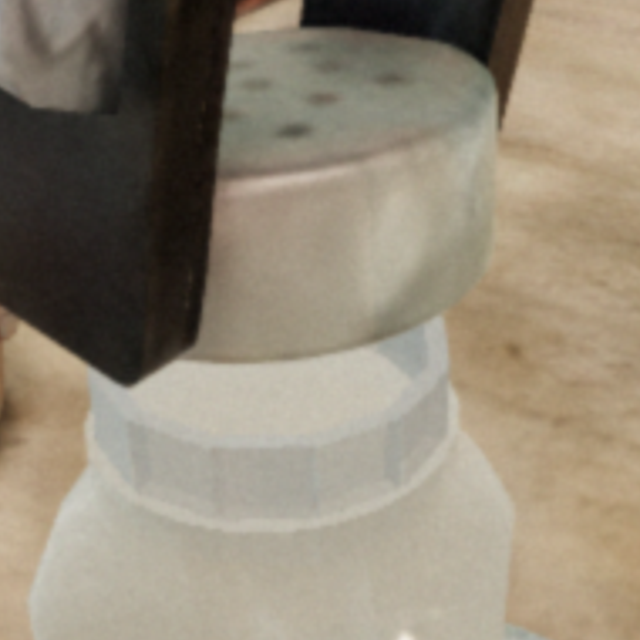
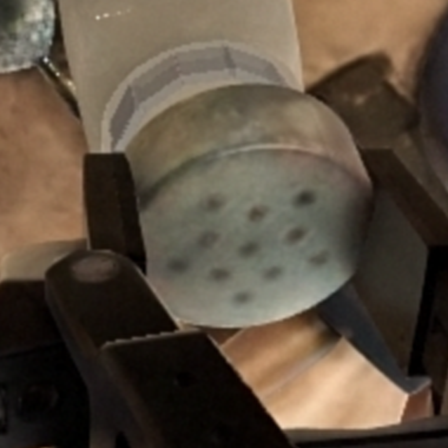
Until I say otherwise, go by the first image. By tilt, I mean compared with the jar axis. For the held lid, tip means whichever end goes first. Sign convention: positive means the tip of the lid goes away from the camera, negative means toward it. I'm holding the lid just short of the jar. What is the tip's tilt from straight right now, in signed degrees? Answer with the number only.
-4
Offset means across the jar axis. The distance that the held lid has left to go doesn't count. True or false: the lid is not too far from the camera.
True
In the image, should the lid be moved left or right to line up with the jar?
Left
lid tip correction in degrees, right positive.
-3
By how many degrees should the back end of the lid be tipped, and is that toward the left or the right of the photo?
3°, toward the right.
